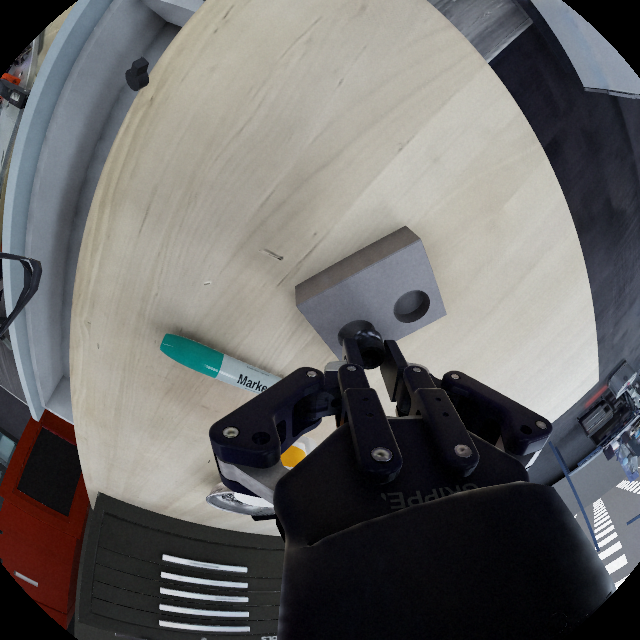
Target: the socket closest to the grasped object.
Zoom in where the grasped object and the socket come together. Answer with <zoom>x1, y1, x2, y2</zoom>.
<zoom>320, 300, 420, 400</zoom>
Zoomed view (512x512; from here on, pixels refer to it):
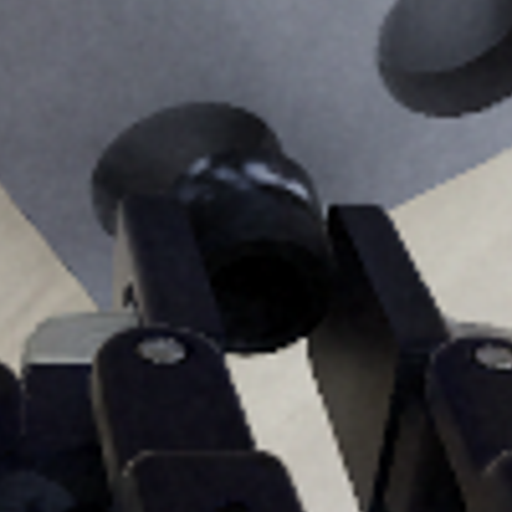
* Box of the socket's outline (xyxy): [90, 102, 284, 255]
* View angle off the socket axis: 42°
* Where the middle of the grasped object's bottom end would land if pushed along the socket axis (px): [226, 174]
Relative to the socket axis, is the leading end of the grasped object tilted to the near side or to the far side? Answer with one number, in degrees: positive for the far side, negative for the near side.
7
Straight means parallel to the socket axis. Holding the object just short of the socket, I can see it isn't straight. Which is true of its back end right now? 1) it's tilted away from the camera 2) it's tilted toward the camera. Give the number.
2
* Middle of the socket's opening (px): [188, 182]
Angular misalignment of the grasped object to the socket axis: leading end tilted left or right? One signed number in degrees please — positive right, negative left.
5
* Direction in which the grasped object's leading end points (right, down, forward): [0.03, -0.53, 0.85]
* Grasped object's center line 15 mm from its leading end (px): [253, 289]
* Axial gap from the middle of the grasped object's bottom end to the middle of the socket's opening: 7.9 mm
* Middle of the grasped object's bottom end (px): [240, 213]
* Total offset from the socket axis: 5.2 mm
